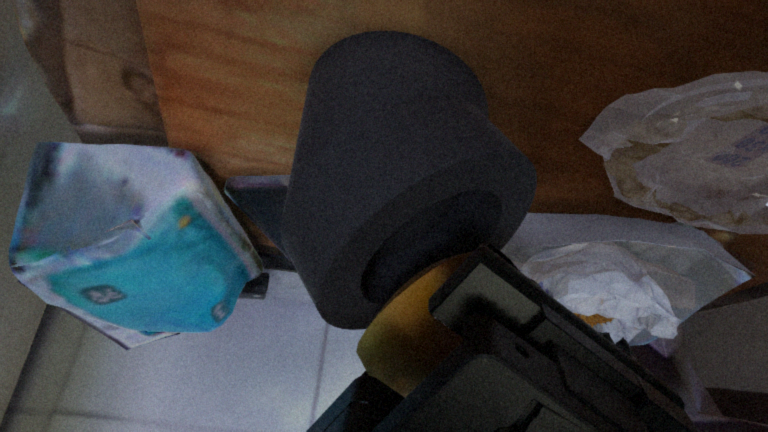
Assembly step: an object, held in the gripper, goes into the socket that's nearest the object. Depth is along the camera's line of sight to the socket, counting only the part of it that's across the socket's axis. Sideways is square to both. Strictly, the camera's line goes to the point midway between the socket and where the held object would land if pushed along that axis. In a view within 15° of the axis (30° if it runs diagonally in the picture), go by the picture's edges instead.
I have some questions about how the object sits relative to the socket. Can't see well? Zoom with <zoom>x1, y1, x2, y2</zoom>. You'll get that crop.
<zoom>230, 82, 580, 432</zoom>
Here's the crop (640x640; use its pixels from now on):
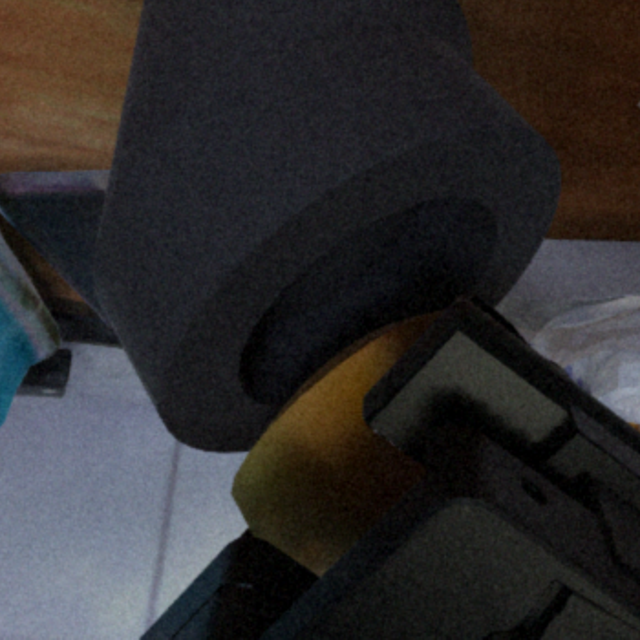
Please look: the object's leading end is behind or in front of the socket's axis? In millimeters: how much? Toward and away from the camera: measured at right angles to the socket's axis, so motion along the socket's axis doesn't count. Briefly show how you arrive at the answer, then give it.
Leading end at (341, 397), socket at (372, 309)
Gap along the axis ≈ 10.5 mm
Pushed straight in, it lands at (316, 360)
Its miss has a component of 9.0 px away from the viewer
Scale that way ≈ 1.9 px/mm
Offset = 9.0 / 1.9 = 4.7 mm
=> behind, 4.7 mm
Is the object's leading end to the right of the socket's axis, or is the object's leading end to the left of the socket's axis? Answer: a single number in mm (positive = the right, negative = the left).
-16.6
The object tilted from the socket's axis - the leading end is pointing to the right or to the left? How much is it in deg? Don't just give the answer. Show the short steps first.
Leading end at (341, 397)
20 mm back along its center line: (401, 468)
If it were straight, that would be at (392, 473)
The difference has a component of 10.4 px to the right
At about 4.85 px/mm, that's 10.4 / 4.85 = 2.1 mm
Its back end leans asin(2.1 / 20) = 6° that way, so its leading end points to the left
=> left, 6°
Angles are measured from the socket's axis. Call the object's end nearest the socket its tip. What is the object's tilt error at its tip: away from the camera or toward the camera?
The tip is off by 4° toward the camera.
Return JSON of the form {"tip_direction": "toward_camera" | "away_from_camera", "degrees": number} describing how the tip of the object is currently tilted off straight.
{"tip_direction": "toward_camera", "degrees": 4}
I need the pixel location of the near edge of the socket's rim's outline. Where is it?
(334, 244)
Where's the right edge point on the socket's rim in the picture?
(497, 221)
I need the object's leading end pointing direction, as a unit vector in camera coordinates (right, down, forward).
[-0.60, -0.66, 0.46]
